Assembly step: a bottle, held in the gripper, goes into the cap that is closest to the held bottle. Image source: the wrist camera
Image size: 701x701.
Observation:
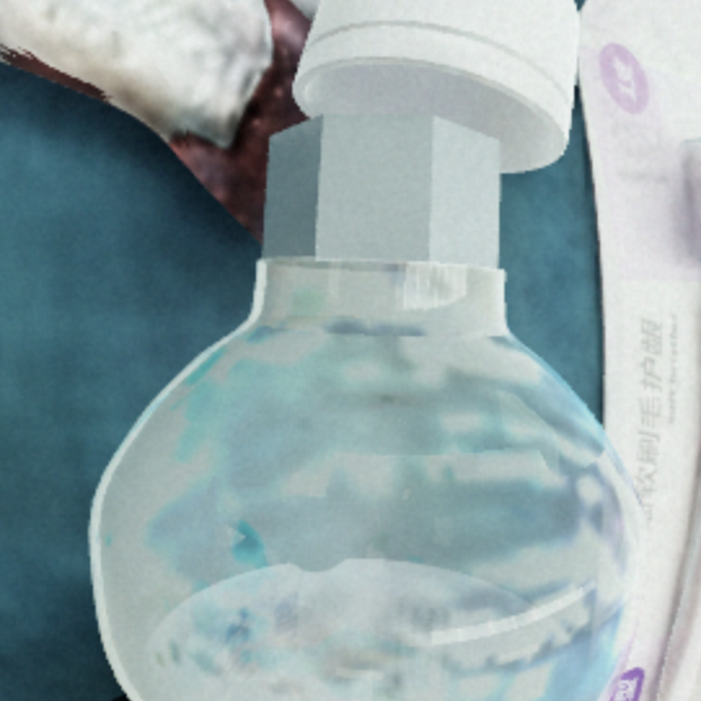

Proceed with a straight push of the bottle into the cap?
No. Swing the bottle's rear end 10° to the left and 2° toward the viewer, pivoting on its leading end. Shift the bottle 3.8 mm to the right. Then push it straight in.
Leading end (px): (386, 148)
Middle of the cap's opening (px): (427, 125)
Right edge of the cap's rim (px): (547, 157)
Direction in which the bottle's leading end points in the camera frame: [0.04, -1.00, -0.03]
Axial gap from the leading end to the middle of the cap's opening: 3.6 mm
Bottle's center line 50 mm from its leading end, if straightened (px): (291, 584)
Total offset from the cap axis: 3.8 mm
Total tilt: 10°
